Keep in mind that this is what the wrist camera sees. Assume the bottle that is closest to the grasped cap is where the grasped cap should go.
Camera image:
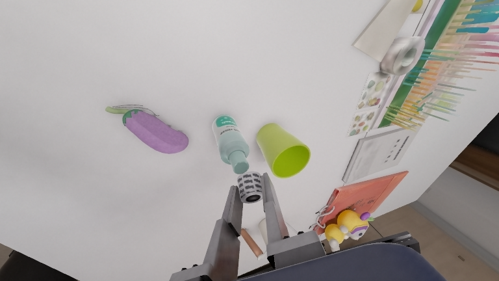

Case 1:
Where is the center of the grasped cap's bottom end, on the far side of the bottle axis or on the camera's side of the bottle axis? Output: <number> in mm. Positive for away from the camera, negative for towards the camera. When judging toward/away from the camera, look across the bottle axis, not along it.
2.0
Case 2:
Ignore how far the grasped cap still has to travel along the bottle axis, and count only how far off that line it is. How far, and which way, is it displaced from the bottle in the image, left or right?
3.6 mm right
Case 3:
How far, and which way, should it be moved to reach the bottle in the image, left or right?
3.6 mm left
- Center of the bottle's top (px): [241, 167]
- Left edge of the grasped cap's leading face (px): [237, 181]
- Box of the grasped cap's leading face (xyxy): [236, 171, 260, 185]
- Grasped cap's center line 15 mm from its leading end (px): [251, 190]
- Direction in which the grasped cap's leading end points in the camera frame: [-0.19, -0.70, 0.69]
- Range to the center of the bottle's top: 18.8 cm
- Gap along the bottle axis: 17.7 mm
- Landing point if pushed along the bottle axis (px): [244, 167]
